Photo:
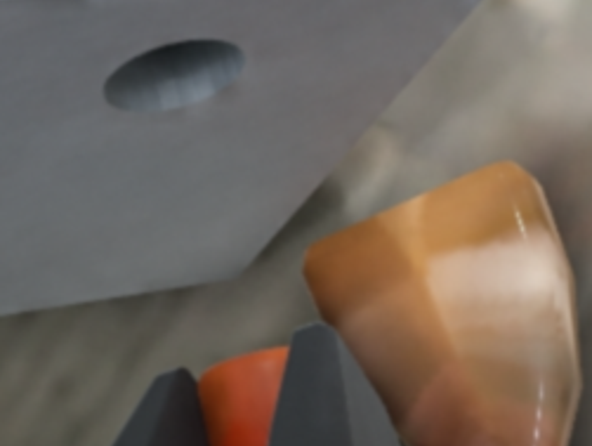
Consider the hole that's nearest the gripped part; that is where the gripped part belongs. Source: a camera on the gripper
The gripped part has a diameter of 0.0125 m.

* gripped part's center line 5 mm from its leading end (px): (270, 414)
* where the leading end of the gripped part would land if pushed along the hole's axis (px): (188, 106)

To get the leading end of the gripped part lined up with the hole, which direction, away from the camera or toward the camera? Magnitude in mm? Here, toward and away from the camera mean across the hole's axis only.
7.9 mm toward

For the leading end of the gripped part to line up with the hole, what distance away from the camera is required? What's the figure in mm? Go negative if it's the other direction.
-7.9
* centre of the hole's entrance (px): (174, 77)

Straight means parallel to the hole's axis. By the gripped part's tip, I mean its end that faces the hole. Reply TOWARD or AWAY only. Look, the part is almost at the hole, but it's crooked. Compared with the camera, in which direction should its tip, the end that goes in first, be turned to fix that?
AWAY

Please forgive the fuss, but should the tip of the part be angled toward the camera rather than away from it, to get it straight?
No
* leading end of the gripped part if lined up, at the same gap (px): (248, 343)
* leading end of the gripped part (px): (259, 361)
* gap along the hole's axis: 27.7 mm
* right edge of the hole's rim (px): (245, 57)
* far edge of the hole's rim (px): (182, 106)

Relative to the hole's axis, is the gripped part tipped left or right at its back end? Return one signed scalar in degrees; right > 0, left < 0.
-4

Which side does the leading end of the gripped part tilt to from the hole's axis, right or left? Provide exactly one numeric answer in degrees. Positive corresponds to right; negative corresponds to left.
4
